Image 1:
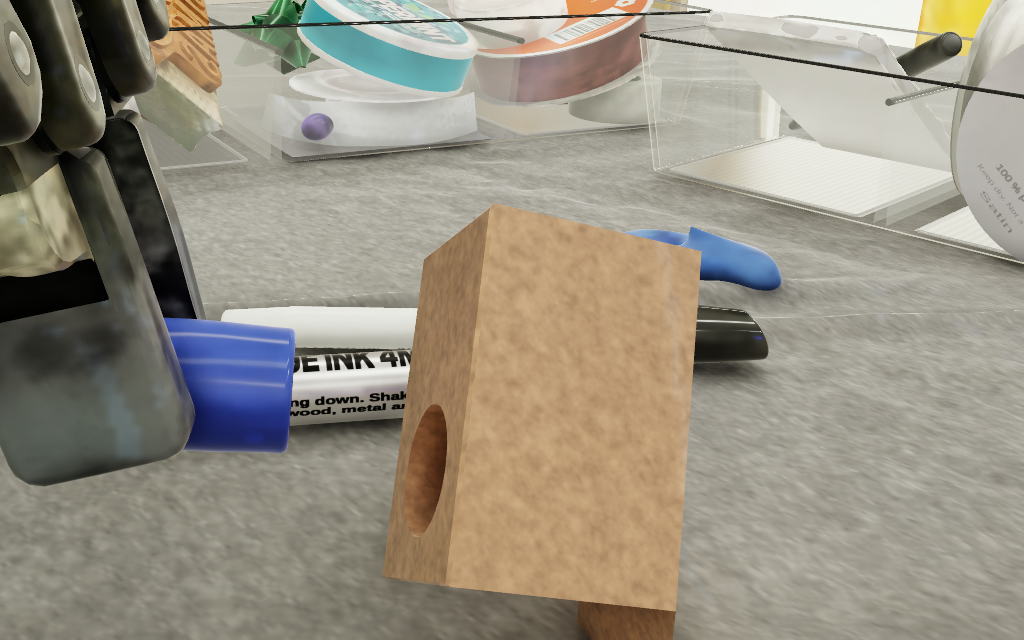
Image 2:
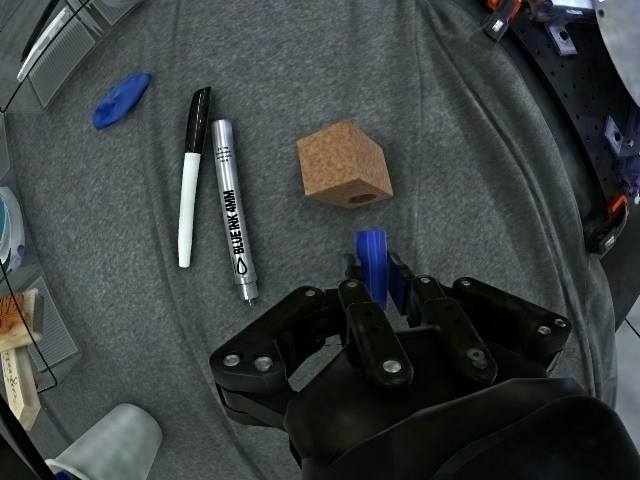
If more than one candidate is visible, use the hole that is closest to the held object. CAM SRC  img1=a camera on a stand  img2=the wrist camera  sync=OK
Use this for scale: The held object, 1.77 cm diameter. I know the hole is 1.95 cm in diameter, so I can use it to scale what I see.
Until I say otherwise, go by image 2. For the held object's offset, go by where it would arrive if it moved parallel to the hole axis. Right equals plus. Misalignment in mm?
1.6 mm
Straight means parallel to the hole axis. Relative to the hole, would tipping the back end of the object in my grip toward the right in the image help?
Yes
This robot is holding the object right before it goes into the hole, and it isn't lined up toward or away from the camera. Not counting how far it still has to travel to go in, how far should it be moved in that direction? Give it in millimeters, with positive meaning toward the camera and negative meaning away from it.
-8.8 mm
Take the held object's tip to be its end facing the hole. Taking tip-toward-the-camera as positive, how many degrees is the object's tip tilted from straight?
8 degrees
